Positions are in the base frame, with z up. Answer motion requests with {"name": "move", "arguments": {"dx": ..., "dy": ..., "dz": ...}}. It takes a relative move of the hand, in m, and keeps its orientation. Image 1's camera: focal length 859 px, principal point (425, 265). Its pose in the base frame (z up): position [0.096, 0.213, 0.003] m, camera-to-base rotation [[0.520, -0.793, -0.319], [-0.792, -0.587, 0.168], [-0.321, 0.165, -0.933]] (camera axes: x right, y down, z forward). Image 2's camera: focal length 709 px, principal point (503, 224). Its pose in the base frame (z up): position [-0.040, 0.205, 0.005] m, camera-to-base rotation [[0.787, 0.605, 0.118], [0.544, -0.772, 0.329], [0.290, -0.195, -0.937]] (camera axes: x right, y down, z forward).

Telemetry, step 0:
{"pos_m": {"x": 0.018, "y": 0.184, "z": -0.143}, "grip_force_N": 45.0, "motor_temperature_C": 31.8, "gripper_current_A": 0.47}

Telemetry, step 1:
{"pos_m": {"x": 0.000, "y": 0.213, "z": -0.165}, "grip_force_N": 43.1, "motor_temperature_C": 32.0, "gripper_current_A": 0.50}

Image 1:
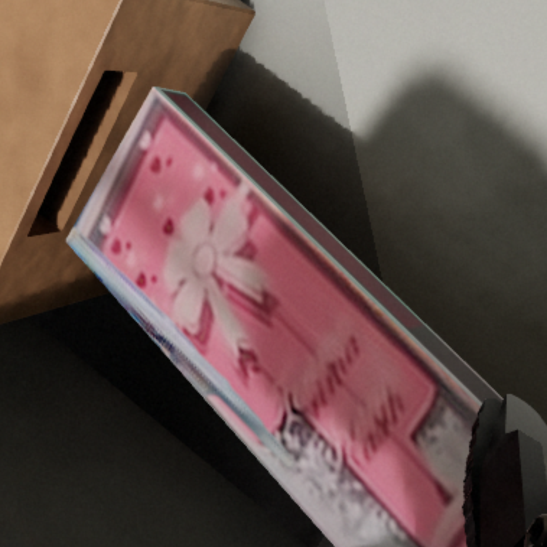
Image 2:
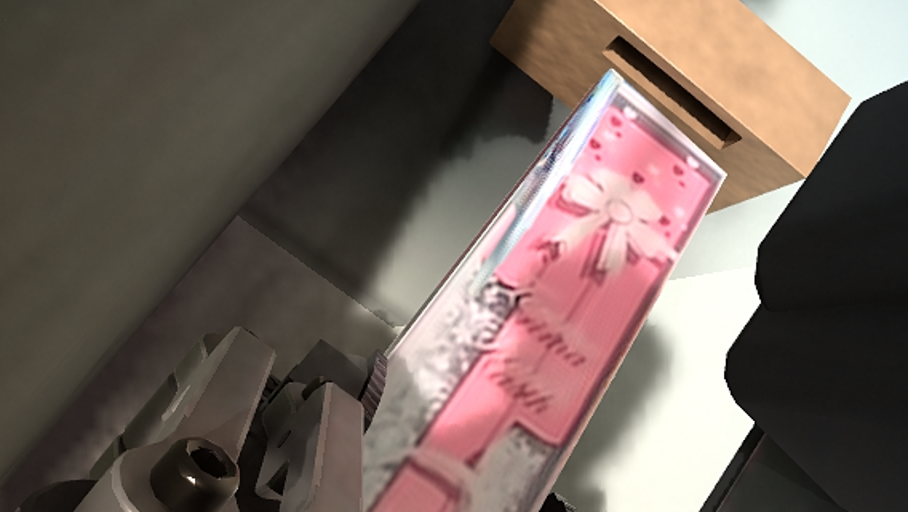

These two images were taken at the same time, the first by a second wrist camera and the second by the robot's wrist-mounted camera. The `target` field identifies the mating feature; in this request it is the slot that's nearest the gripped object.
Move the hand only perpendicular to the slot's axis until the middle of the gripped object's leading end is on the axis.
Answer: {"name": "move", "arguments": {"dx": -0.004, "dy": 0.000, "dz": 0.003}}
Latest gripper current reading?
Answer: 0.50 A
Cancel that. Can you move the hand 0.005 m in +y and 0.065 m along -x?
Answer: {"name": "move", "arguments": {"dx": -0.065, "dy": 0.005, "dz": 0.000}}
